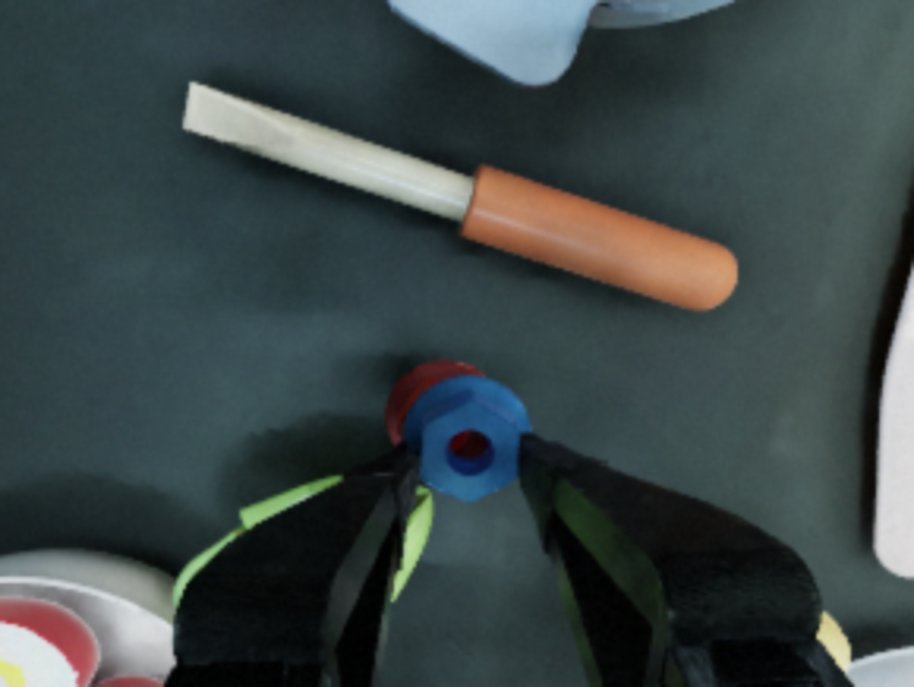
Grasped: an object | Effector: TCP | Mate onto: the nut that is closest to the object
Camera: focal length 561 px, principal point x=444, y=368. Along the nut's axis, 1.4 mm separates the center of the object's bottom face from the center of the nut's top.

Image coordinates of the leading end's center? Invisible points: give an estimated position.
x=467, y=435
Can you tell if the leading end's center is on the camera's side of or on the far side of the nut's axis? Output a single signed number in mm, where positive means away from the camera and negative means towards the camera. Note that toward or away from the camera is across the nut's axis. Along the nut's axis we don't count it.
1.3
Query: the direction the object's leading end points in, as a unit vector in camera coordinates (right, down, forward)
[-0.01, -0.22, 0.98]
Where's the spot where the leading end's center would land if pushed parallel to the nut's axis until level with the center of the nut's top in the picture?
x=466, y=433
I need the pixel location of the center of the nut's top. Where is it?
x=445, y=432
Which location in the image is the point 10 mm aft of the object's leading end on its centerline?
x=469, y=448
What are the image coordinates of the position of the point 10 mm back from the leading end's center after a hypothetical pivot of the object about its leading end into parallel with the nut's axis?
x=470, y=451
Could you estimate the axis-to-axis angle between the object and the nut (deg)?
4
